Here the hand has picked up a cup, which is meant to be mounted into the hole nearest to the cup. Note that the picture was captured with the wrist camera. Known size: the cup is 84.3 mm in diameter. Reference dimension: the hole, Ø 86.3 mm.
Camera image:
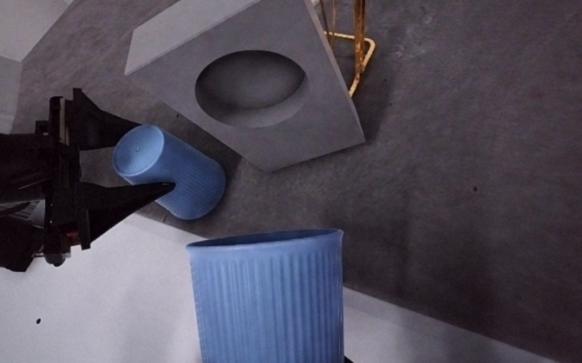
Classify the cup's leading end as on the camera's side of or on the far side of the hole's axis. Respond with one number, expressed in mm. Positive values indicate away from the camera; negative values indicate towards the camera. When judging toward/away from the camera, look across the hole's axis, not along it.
-8.7

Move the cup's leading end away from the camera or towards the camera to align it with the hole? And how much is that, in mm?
away, 8.7 mm

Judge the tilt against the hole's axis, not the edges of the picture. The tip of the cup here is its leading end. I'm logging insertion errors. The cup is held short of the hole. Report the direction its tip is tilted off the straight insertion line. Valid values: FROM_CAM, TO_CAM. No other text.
TO_CAM

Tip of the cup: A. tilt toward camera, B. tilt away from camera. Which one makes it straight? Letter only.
B

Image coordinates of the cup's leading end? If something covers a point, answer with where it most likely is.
(265, 236)

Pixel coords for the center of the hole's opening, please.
(253, 95)

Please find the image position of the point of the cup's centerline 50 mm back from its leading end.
(273, 336)

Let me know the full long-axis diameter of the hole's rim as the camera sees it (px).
115 px

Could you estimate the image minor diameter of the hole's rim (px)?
78 px

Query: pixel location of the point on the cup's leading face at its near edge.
(266, 242)

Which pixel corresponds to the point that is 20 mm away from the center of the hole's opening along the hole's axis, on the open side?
(255, 116)

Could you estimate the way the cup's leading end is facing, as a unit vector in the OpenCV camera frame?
[-0.09, -0.97, 0.22]

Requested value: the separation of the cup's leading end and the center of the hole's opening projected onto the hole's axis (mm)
107.9 mm

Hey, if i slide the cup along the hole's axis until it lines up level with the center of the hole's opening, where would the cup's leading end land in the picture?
(253, 88)
